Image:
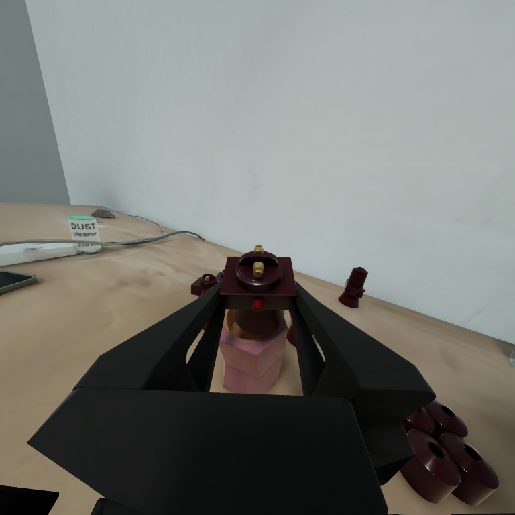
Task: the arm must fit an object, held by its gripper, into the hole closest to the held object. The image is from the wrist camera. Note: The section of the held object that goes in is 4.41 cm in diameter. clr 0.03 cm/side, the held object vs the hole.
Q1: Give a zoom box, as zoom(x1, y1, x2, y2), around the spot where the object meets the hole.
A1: zoom(180, 160, 350, 330)
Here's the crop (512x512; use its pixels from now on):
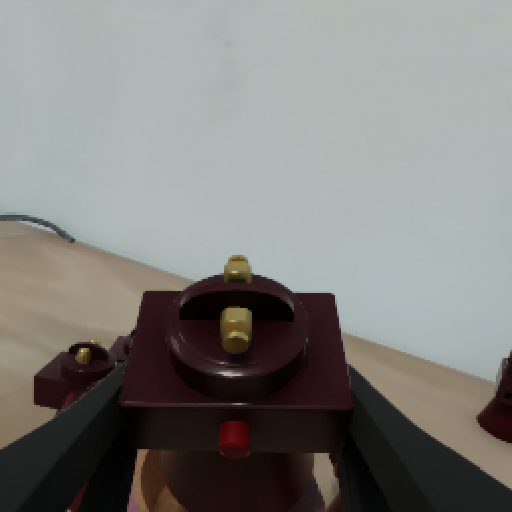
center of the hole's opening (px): (213, 469)
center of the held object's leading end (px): (237, 448)
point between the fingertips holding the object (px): (237, 381)
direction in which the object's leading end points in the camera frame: [0.01, 0.72, 0.69]
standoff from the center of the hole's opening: 14.0 mm
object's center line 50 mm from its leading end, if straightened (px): (231, 312)
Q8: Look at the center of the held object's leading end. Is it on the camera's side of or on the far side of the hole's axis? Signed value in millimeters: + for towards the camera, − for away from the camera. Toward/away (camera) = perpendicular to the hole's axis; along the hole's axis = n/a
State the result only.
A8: 3.6
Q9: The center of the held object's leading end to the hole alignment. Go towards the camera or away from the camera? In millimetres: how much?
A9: away, 3.6 mm
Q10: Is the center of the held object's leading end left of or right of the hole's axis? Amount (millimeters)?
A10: right, 7.6 mm
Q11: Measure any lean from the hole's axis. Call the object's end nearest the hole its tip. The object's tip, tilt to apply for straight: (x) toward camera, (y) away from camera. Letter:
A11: x
